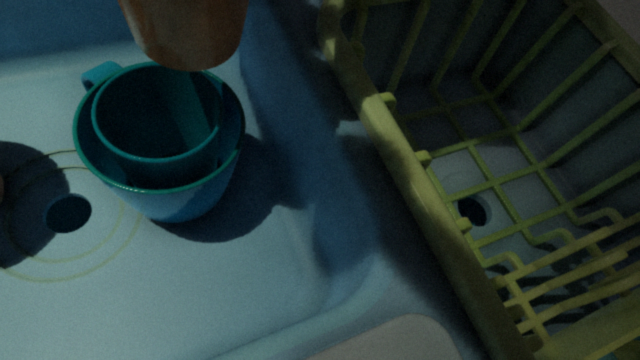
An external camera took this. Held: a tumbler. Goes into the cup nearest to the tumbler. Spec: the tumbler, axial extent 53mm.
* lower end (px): [188, 32]
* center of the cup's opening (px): [159, 108]
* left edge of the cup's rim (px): [95, 115]
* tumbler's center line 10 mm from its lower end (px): [186, 5]
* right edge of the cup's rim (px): [218, 101]
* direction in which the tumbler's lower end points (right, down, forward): [-0.21, 0.42, 0.88]
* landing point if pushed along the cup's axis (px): [195, 85]
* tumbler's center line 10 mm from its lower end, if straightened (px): [185, 3]

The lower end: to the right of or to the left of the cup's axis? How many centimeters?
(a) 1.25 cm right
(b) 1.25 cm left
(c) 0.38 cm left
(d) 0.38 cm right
a

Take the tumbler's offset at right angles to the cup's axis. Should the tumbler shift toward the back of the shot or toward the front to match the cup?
Toward the front
